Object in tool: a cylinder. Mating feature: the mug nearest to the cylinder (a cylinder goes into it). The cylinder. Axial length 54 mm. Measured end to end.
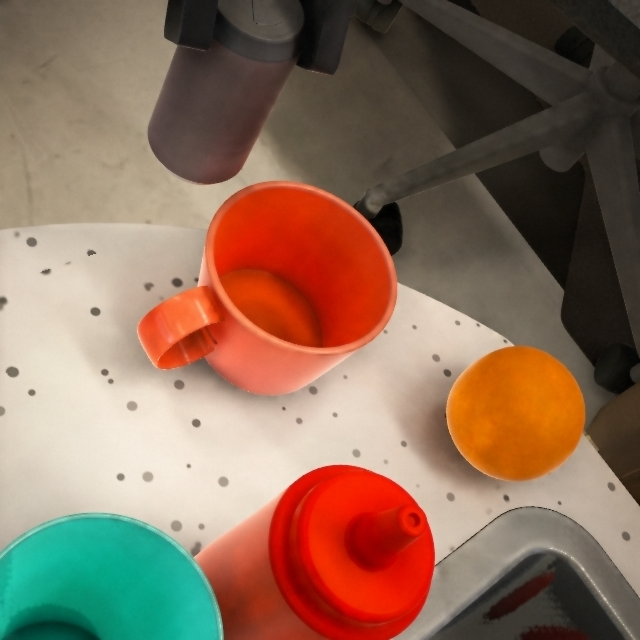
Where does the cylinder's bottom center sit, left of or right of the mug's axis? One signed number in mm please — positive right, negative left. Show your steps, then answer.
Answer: Bottom at (193, 150), mug at (304, 264)
Gap along the axis ≈ 12.2 mm
Pushed straight in, it lands at (182, 177)
Its miss has a component of 148.6 px left
Scale that way ≈ 3.54 px/mm
Offset = 148.6 / 3.54 = 42.0 mm
So: -42.0
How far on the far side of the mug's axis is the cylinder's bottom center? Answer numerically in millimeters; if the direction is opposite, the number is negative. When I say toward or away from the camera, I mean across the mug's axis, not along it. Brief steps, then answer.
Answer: Bottom at (193, 150), mug at (304, 264)
Gap along the axis ≈ 12.2 mm
Pushed straight in, it lands at (182, 177)
Its miss has a component of 18.2 px away from the camera
Scale that way ≈ 2.71 px/mm
Offset = 18.2 / 2.71 = 6.7 mm
So: 6.7
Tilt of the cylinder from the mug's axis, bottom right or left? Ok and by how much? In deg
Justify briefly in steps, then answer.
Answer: Bottom at (193, 150)
50 mm back along its center line: (252, 16)
If it were straight, that would be at (249, 15)
The difference has a component of 3.4 px right
At about 4.41 px/mm, that's 3.4 / 4.41 = 0.8 mm
Its tail end leans asin(0.8 / 50) = 1° that way, so its bottom points left
So: Left, 1 degree
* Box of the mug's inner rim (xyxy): [213, 188, 390, 347]
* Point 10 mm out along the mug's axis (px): (317, 245)
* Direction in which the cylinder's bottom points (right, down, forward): [-0.38, 0.48, 0.79]
